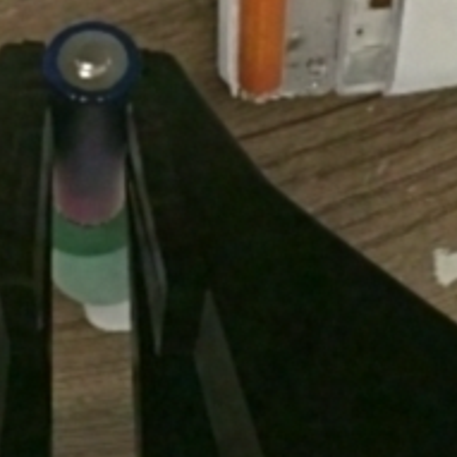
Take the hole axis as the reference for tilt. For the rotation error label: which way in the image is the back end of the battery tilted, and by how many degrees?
Right, 5°
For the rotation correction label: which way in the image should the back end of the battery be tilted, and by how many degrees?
Left, 5°
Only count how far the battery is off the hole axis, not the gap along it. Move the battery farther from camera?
Yes
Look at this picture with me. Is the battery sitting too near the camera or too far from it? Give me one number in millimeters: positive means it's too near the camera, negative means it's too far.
+7.4 mm
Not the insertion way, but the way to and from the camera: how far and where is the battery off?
7.4 mm too close to the camera
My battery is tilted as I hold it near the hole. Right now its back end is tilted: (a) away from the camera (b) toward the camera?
b
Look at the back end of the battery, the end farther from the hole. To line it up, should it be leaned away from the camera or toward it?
Away
